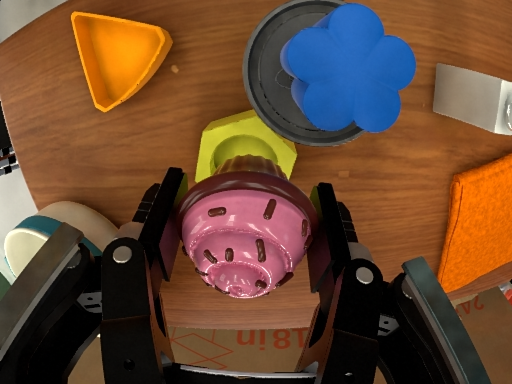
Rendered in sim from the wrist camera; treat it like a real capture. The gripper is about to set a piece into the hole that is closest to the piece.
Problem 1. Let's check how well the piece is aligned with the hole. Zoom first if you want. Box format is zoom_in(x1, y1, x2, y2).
zoom_in(120, 70, 390, 340)
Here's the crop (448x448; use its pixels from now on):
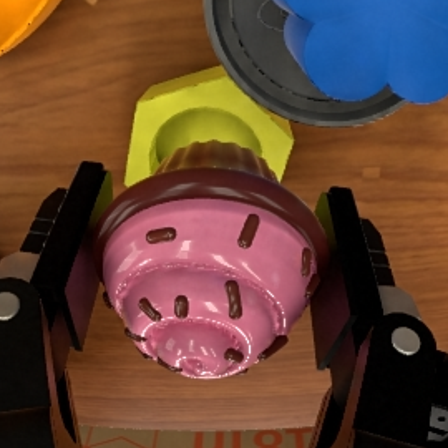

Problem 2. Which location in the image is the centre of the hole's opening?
(205, 162)

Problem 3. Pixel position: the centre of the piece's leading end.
(215, 191)

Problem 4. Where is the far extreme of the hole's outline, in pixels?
(197, 212)

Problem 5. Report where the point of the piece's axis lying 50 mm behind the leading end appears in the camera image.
(203, 365)

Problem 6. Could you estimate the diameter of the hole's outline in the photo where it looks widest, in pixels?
114 px

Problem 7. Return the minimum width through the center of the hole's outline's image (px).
105 px

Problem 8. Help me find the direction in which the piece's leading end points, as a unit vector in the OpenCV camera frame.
[0.03, -0.66, 0.75]

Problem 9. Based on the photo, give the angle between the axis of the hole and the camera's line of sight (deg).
24 degrees

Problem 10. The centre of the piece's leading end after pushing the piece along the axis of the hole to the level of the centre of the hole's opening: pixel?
(221, 140)

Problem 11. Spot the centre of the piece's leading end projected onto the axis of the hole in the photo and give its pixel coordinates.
(194, 217)

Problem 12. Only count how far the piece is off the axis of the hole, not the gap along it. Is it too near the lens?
Yes

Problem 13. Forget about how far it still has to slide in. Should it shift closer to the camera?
No

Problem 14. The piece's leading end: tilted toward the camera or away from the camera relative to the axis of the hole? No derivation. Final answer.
toward

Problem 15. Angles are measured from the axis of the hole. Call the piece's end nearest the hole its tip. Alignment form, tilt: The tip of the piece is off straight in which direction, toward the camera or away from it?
The tip is off straight by 13° toward the camera.

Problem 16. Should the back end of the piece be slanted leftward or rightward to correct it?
It should be slanted leftward.
